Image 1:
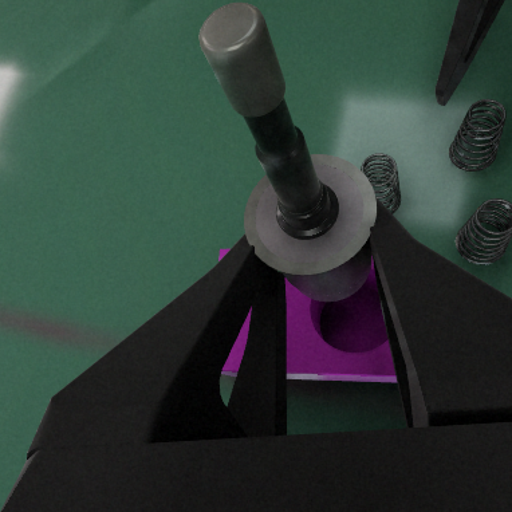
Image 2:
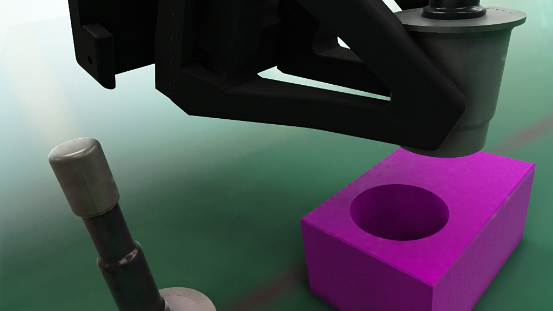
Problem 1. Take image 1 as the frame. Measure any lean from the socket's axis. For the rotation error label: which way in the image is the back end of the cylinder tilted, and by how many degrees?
Left, 3°

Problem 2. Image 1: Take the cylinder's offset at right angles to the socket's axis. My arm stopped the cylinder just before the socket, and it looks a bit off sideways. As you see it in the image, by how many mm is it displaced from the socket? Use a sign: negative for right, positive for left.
+5.5 mm

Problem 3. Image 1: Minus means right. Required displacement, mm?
-5.5 mm

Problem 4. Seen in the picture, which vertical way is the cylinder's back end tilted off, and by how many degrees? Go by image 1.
Up, 3°

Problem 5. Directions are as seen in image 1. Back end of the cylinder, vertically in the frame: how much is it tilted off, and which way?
3°, up

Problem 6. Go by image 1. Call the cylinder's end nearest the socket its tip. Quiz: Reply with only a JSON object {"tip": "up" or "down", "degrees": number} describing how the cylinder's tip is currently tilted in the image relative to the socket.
{"tip": "down", "degrees": 3}

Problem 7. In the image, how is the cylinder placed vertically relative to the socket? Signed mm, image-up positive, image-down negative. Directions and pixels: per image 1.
+8.7 mm

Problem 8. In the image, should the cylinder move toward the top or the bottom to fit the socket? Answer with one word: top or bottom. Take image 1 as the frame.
bottom
